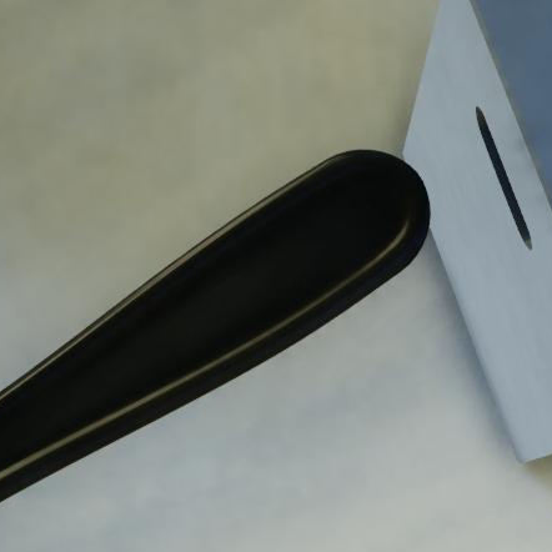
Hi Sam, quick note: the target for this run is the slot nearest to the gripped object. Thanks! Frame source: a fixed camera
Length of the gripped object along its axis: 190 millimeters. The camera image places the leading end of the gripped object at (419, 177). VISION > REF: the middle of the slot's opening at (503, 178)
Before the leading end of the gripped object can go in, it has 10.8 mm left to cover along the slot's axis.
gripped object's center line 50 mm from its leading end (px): (121, 374)
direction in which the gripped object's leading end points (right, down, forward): [0.83, -0.55, 0.06]
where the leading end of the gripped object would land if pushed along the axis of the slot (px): (490, 153)
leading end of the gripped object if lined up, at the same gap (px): (431, 202)
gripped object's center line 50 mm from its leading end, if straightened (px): (77, 290)
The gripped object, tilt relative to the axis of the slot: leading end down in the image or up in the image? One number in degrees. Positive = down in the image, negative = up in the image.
-15
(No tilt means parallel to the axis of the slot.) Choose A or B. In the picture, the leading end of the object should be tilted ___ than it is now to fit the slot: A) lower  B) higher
A
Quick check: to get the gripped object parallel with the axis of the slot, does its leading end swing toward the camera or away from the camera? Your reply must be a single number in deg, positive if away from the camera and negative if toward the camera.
2
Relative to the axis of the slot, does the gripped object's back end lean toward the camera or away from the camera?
away
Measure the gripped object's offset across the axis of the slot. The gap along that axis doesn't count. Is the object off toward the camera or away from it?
away
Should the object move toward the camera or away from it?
toward
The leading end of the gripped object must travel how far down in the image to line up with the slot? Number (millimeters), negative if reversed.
4
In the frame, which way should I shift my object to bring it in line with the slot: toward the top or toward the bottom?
bottom
